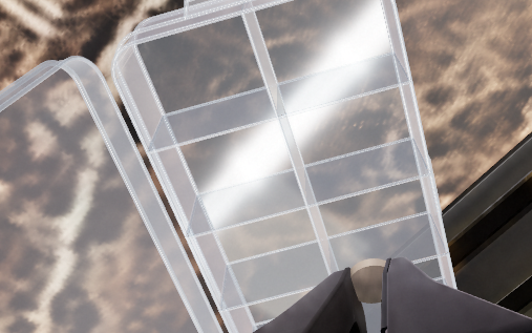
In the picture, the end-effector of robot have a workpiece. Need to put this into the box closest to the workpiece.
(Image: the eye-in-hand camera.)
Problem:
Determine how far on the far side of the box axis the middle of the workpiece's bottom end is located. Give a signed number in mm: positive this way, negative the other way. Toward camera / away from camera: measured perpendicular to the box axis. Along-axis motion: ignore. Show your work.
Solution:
Leading end at [371, 274], box at [379, 230]
Gap along the axis ≈ 9.9 mm
Pushed straight in, it lands at [366, 249]
Its miss has a component of 15.3 px away from the camera
Scale that way ≈ 3.19 px/mm
Offset = 15.3 / 3.19 = 4.8 mm
Answer: 4.8
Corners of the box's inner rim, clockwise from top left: [308, 207], [429, 176], [445, 252], [333, 281]
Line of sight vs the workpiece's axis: 43°
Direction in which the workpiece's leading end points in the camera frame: [-0.04, -0.52, 0.86]
